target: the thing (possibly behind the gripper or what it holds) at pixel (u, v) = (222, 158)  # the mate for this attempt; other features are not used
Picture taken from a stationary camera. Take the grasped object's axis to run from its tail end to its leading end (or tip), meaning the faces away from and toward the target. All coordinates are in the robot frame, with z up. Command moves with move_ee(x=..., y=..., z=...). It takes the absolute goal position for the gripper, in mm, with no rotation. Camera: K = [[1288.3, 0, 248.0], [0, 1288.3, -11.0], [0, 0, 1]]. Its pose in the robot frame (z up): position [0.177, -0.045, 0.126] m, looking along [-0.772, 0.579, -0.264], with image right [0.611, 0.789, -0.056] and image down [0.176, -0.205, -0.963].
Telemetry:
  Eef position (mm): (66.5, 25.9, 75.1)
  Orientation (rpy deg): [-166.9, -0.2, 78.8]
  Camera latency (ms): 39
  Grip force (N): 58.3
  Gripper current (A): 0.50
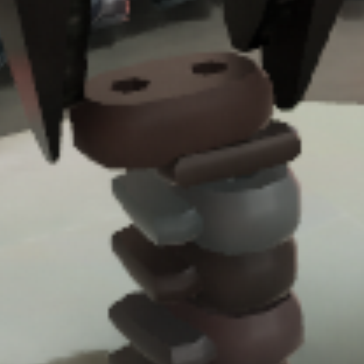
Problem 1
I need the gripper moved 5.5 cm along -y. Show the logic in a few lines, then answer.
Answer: Now at (66.5, 25.9, 75.1)
Move by (0.0, -55.0, 0.0)
x: 66.5 + 0.0 = 66.5
y: 25.9 - 55.0 = -29.1
z: 75.1 + 0.0 = 75.1
Answer: move_ee(x=66.5, y=-29.1, z=75.1)

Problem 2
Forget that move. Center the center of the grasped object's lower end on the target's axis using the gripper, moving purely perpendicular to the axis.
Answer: move_ee(x=65.2, y=33.0, z=75.1)
